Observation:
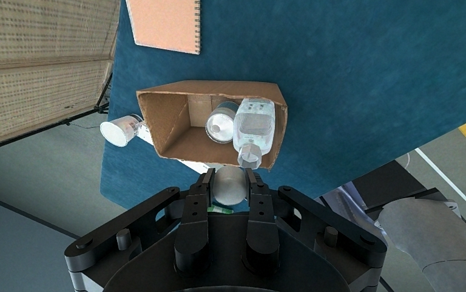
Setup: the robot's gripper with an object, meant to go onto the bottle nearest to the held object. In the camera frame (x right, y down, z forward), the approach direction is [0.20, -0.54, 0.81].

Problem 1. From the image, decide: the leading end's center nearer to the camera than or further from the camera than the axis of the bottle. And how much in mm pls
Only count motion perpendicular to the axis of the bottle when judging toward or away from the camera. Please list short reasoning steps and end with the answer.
Leading end at (230, 178), bottle at (249, 161)
Gap along the axis ≈ 23.1 mm
Pushed straight on, it lands at (234, 164)
Its miss has a component of 6.1 px further from the camera
Scale that way ≈ 0.68 px/mm
Offset = 6.1 / 0.68 = 9.0 mm
Answer: 9.0 mm further
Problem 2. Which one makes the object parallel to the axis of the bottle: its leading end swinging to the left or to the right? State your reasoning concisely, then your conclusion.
Leading end at (230, 178)
20 mm back along its center line: (229, 192)
If it were straight, that would be at (225, 194)
The difference has a component of 4.1 px to the right
At about 1.1 px/mm, that's 4.1 / 1.1 = 3.7 mm
Its rear end leans asin(3.7 / 20) = 11° that way, so its leading end points to the left
Answer: Right
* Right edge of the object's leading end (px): (245, 180)
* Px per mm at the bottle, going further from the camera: 0.7
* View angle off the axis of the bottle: 40°
